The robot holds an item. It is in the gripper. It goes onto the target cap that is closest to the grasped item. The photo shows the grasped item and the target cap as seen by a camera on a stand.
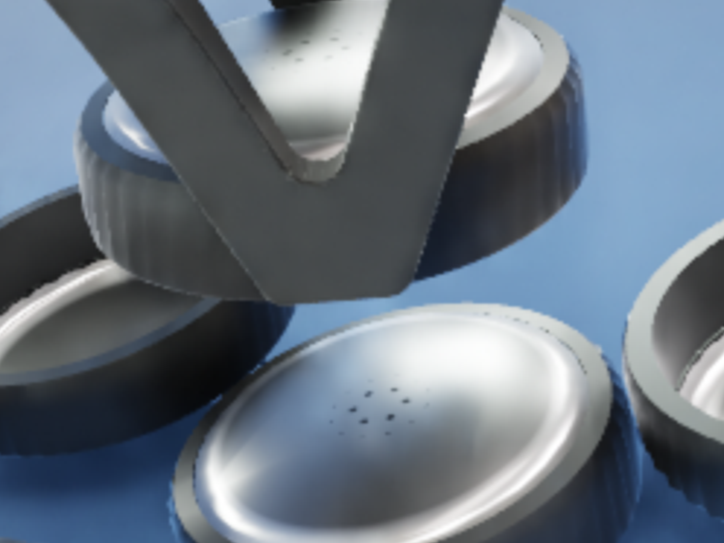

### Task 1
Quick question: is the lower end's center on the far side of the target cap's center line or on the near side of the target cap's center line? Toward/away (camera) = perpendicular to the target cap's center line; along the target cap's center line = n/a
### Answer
far side
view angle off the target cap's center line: 57°
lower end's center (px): (336, 184)
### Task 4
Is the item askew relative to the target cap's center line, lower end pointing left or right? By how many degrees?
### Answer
8° left
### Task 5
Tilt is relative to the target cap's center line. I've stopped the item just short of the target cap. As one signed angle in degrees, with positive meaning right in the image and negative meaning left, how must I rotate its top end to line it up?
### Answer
-8°
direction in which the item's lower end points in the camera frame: [0.15, 0.86, 0.48]
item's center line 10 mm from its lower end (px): (324, 103)
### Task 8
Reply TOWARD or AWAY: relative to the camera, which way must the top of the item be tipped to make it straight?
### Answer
TOWARD
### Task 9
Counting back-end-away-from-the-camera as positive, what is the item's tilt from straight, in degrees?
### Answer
2 degrees
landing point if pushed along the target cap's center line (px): (398, 380)
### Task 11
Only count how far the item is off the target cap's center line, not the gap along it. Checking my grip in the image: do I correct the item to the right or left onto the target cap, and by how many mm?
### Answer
Left, 3.2 mm
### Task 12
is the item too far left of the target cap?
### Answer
no
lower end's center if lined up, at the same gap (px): (314, 208)
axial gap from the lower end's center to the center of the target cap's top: 27.7 mm
